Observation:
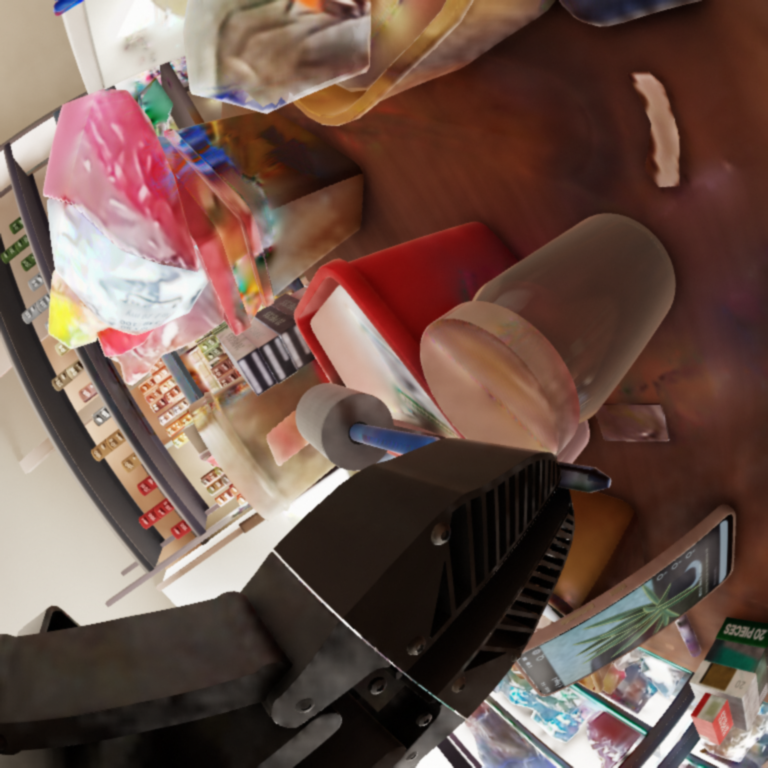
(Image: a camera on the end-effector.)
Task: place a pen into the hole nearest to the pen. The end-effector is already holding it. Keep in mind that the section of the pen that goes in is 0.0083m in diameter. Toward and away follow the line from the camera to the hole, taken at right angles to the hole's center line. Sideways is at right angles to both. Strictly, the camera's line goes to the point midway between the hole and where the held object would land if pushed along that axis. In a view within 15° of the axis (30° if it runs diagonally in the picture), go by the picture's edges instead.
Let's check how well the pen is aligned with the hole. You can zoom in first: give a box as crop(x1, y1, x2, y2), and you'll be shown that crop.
crop(310, 380, 410, 480)
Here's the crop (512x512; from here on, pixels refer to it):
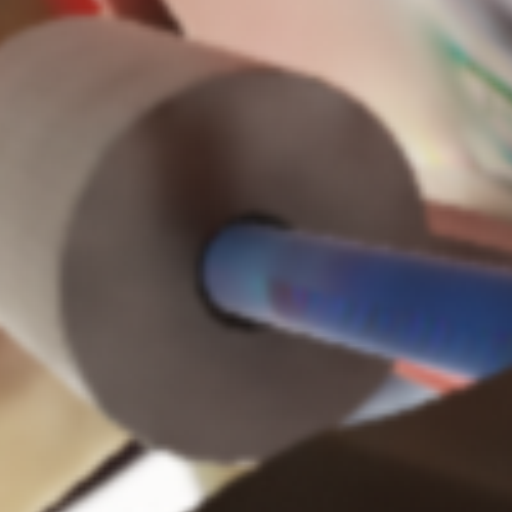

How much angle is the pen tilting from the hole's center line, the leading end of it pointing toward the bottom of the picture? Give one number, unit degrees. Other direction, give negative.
+8

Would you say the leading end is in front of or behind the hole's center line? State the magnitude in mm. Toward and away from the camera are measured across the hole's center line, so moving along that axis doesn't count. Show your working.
Leading end at (229, 264), hole at (252, 272)
Gap along the axis ≈ 0.9 mm
Pushed straight in, it lands at (225, 262)
Its miss has a component of 28.4 px toward the viewer
Scale that way ≈ 10.05 px/mm
Offset = 28.4 / 10.05 = 2.8 mm
Final answer: 2.8 mm in front

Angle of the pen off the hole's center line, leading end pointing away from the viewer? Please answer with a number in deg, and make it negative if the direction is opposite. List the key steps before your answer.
Leading end at (229, 264)
30 mm back along its center line: (429, 310)
If it were straight, that would be at (384, 350)
The difference has a component of 22.9 px away from the viewer
At about 11.29 px/mm, that's 22.9 / 11.29 = 2.0 mm
Its rear end leans asin(2.0 / 30) = 4° that way, so its leading end points toward the viewer
Final answer: -4

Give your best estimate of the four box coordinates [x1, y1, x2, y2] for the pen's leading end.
[195, 226, 262, 303]

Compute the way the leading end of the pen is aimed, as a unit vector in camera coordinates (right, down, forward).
[-0.57, -0.01, 0.82]

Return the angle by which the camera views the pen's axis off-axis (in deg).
31
